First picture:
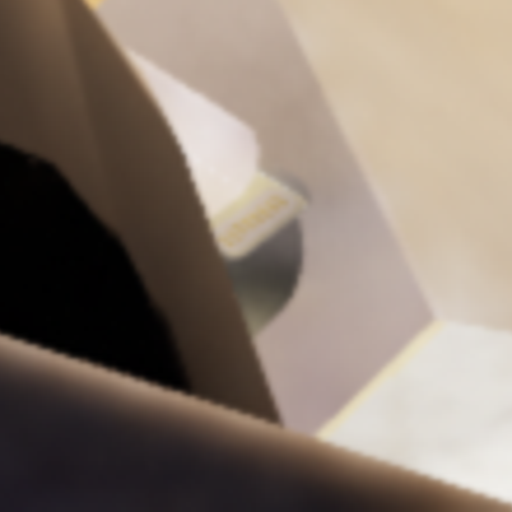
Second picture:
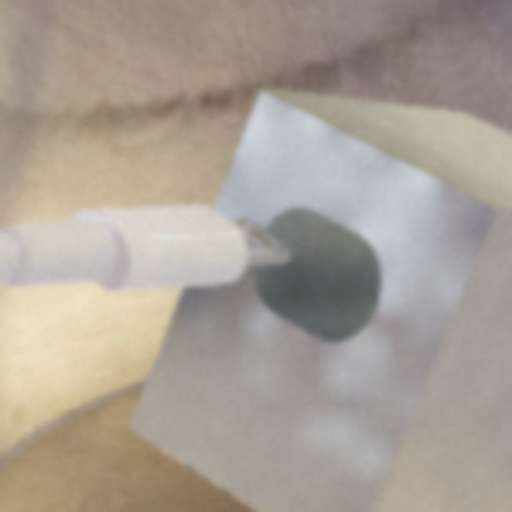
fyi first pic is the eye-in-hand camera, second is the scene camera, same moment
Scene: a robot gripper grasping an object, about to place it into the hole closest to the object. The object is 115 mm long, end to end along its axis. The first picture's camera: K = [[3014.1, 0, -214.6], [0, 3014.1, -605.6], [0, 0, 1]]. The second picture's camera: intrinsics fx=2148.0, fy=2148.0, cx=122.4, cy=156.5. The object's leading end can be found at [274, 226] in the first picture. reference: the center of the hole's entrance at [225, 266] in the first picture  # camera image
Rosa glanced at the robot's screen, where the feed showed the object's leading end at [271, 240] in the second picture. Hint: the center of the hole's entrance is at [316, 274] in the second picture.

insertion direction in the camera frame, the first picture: [0.81, 0.28, 0.52]
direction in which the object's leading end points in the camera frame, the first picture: [0.70, 0.52, 0.49]
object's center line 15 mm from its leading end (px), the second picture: [138, 246]
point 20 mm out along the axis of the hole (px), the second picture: [186, 275]
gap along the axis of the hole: 0.6 mm
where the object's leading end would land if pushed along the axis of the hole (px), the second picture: [275, 240]
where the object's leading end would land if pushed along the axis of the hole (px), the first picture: [281, 227]
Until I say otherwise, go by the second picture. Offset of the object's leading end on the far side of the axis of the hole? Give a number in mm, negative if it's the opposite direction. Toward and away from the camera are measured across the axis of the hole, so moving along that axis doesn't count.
4.1
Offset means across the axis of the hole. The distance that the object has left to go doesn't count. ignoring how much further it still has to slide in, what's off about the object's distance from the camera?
it's too far
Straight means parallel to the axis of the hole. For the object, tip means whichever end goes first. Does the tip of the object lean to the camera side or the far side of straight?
It leans to the camera side, by 15°.
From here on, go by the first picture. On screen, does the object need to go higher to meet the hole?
No
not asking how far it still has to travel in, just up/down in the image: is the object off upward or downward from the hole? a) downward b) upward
b
